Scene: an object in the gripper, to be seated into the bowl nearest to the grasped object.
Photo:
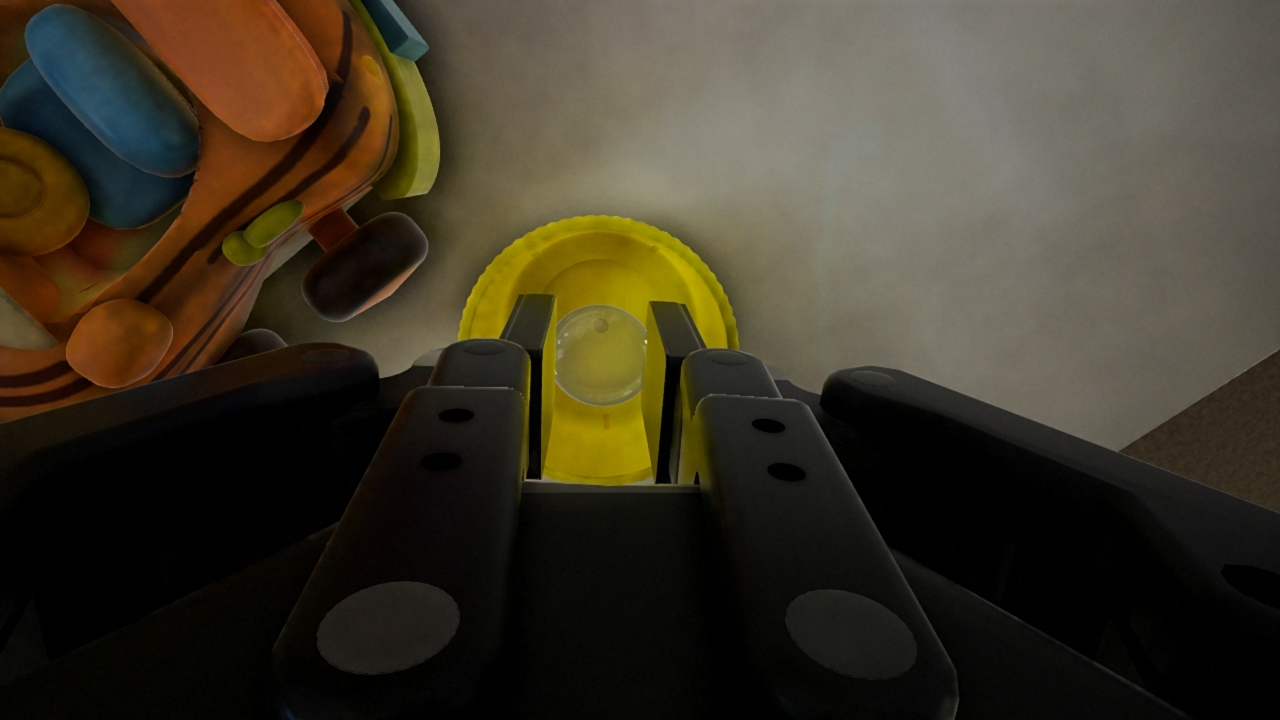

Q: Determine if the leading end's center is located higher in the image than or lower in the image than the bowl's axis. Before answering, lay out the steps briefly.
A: Leading end at (601, 351), bowl at (599, 359)
Gap along the axis ≈ 4.4 mm
Pushed straight in, it lands at (601, 346)
Its miss has a component of 13.4 px toward the top of the picture
Scale that way ≈ 4.66 px/mm
Offset = 13.4 / 4.66 = 2.9 mm
=> higher
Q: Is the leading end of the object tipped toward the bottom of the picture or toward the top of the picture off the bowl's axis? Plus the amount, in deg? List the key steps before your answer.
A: Leading end at (601, 351)
10 mm back along its center line: (600, 373)
If it were straight, that would be at (600, 365)
The difference has a component of 8.3 px toward the bottom of the picture
At about 5.12 px/mm, that's 8.3 / 5.12 = 1.6 mm
Its back end leans asin(1.6 / 10) = 9° that way, so its leading end points toward the top of the picture
=> up, 9°
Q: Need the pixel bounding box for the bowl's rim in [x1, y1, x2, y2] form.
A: [468, 228, 728, 478]
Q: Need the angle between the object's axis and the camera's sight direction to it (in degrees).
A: 24°
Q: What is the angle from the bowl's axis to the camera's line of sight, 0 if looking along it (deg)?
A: 15°
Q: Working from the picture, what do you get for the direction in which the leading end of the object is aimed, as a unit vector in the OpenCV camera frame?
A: [-0.05, -0.42, 0.91]
